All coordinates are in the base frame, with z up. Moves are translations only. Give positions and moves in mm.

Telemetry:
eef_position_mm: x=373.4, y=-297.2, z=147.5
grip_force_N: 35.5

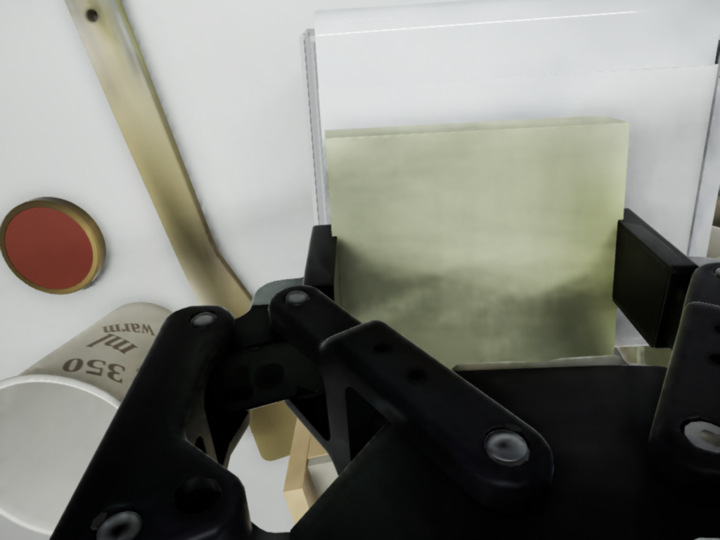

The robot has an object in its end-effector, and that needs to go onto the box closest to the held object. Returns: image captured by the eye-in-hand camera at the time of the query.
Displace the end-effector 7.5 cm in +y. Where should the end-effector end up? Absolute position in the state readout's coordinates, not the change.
x=373.4, y=-222.2, z=147.5
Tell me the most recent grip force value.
35.5 N
